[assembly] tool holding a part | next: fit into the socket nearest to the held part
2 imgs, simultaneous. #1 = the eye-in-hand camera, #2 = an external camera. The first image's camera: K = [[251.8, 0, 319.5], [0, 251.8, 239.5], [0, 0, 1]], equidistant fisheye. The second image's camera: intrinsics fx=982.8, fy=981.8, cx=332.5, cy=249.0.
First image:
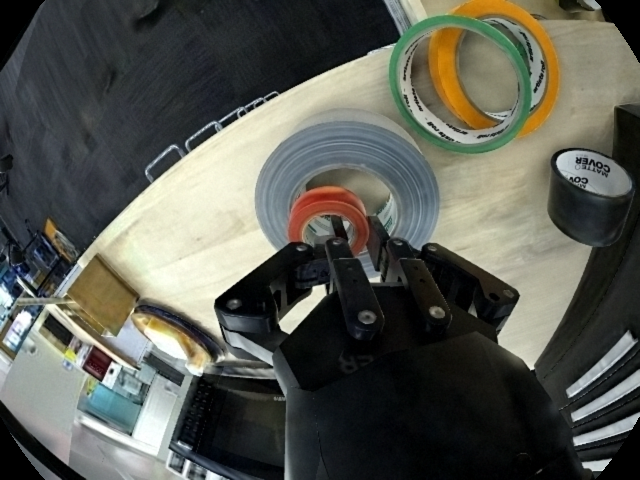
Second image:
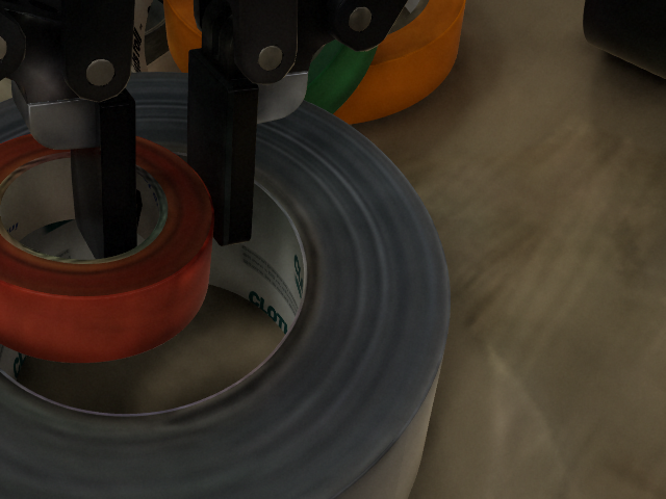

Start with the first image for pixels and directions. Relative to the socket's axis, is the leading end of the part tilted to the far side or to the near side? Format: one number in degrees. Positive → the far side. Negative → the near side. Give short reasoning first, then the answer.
If it were straight, the part would be seen about 36° from end-on
It's seen about 34° from end-on
Its tail end leans 36 - 34 = 2° to the near side, so its leading end points to the far side
Answer: 2
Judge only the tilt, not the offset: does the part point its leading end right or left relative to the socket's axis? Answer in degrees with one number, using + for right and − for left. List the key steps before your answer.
Leading end at [328, 219]
10 mm back along its center line: [328, 227]
If it were straight, that would be at [326, 228]
The difference has a component of 2.3 px right
At about 1.47 px/mm, that's 2.3 / 1.47 = 1.6 mm
Its tail end leans asin(1.6 / 10) = 9° that way, so its leading end points left
Answer: -9
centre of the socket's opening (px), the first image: [345, 216]
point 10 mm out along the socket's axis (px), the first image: [344, 224]
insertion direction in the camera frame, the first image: [0.13, -0.64, 0.75]
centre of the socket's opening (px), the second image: [139, 268]
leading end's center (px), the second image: [84, 269]
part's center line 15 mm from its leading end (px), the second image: [84, 217]
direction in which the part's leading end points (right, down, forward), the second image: [-0.17, 0.72, 0.67]
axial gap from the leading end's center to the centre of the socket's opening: 5.7 mm
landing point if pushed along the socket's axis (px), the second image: [87, 285]
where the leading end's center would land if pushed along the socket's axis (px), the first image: [329, 214]
